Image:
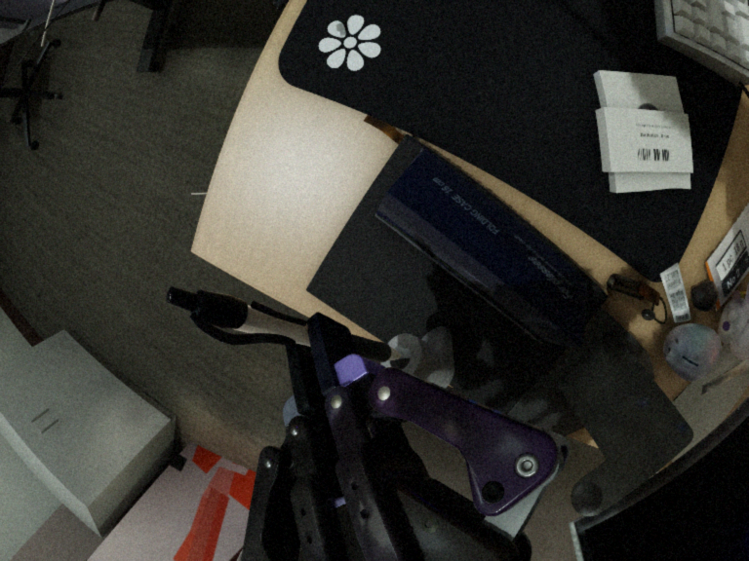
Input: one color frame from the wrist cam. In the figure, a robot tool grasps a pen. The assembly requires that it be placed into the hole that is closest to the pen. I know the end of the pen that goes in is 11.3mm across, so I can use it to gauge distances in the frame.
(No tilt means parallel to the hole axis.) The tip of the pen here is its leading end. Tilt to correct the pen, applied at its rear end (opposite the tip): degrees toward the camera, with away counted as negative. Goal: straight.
-14°

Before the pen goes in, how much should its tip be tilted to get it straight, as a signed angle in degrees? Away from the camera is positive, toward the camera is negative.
-14°

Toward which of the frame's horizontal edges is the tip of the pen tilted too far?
Toward the top edge

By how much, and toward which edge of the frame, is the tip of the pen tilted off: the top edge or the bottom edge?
5° toward the top edge
